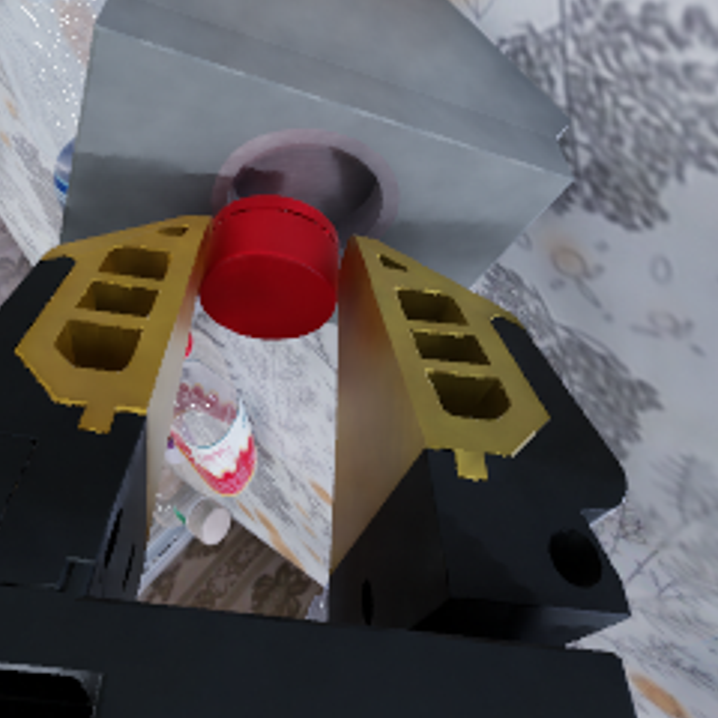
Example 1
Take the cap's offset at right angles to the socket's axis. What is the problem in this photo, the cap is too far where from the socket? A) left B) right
A
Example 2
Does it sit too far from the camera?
Yes.
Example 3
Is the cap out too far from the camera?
Yes
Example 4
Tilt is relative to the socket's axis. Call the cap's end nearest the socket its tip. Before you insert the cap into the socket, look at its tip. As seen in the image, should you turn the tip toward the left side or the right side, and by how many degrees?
The left side, 3 degrees
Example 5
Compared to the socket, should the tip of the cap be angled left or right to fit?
Left.
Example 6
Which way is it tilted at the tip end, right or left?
right
